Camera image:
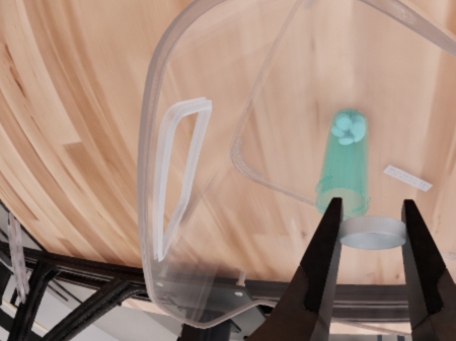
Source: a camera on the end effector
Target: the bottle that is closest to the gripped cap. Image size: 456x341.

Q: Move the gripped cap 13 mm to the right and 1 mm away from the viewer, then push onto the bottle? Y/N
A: No. That move goes the wrong way. Swing the gripped cap's tail end 19° toward the viewer, pivoting on its leading end. Move the gripped cap 13 mm to the left and 1 mm away from the viewer. Then guide it straight on.
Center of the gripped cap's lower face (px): [372, 226]
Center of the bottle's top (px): [342, 205]
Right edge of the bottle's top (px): [369, 206]
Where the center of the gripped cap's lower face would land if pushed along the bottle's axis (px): [372, 205]
